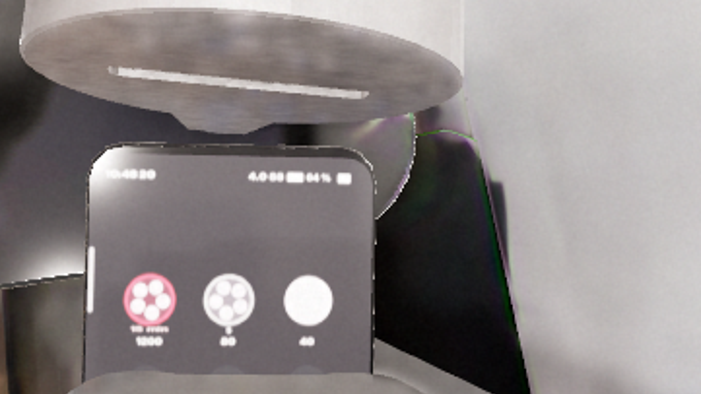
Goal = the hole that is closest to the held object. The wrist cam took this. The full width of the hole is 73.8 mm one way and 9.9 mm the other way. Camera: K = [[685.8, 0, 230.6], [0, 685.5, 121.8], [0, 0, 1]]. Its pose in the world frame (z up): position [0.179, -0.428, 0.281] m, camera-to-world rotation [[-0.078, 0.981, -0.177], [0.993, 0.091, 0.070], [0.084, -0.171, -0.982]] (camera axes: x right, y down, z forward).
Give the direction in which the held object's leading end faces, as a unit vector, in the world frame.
[-0.99, -0.07, 0.14]

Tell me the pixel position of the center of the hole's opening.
(239, 83)

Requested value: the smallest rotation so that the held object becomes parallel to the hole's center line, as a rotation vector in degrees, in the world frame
[0, -8, -4]

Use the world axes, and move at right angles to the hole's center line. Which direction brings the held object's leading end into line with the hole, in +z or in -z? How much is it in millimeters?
Hard to tell from this view: somewhere between 20.0 mm -z and 10.0 mm -z. A closer look or another angle would help.

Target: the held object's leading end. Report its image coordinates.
(234, 144)

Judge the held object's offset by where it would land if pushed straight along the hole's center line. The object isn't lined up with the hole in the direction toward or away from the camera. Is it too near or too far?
Too near

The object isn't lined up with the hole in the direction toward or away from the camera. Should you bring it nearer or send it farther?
Farther

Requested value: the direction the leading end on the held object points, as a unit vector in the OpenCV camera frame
[0.02, -1.00, 0.04]

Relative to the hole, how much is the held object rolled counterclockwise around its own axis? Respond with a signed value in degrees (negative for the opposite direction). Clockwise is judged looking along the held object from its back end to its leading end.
+1

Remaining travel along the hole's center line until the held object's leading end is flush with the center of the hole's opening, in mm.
19.9 mm

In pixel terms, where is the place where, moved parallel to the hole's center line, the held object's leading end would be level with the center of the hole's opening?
(240, 68)

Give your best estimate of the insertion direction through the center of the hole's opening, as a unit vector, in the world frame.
[-1.00, 0.00, 0.00]

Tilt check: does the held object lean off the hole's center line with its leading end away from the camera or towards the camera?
Towards

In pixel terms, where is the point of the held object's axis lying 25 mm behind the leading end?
(231, 242)

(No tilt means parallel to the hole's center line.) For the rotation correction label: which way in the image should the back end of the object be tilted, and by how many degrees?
Left, 3°

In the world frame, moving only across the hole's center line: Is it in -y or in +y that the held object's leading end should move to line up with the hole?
+y
